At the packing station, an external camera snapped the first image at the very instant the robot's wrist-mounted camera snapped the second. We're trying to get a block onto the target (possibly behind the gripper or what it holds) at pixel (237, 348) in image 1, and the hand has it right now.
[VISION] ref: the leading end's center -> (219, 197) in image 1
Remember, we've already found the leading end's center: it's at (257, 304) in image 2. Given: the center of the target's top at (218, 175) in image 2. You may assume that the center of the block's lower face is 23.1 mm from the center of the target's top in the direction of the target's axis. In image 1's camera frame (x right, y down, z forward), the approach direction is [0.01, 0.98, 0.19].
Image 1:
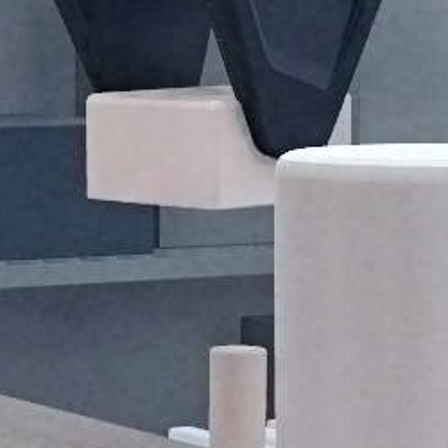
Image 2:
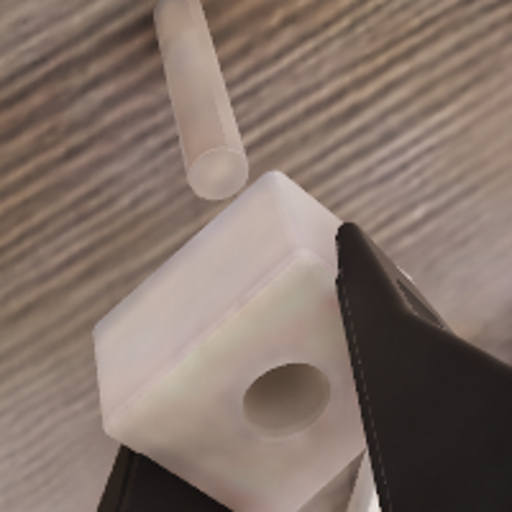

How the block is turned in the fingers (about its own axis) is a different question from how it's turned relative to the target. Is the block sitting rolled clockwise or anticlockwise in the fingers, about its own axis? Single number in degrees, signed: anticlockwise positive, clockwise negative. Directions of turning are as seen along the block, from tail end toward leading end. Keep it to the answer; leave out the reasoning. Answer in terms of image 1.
1

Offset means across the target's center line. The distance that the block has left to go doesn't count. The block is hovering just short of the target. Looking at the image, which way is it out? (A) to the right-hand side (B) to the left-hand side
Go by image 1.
B

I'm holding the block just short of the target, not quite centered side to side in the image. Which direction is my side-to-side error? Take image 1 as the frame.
Leftward.

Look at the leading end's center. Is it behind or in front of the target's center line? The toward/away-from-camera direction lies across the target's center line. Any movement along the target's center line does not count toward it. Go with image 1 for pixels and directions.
in front

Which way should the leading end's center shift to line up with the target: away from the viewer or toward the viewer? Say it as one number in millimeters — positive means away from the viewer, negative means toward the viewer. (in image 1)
1.4

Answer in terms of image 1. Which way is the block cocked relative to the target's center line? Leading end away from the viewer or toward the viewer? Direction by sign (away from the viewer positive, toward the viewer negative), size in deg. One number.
1

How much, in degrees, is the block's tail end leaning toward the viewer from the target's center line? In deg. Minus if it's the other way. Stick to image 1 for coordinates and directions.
1
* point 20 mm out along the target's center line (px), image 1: (239, 217)
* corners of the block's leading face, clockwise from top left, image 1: (82, 198), (222, 185), (357, 196), (215, 210)
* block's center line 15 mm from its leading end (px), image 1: (219, 97)
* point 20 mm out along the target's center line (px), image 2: (242, 269)
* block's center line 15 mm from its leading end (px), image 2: (284, 396)
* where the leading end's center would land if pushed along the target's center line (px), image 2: (228, 193)
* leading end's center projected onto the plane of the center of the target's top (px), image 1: (217, 349)
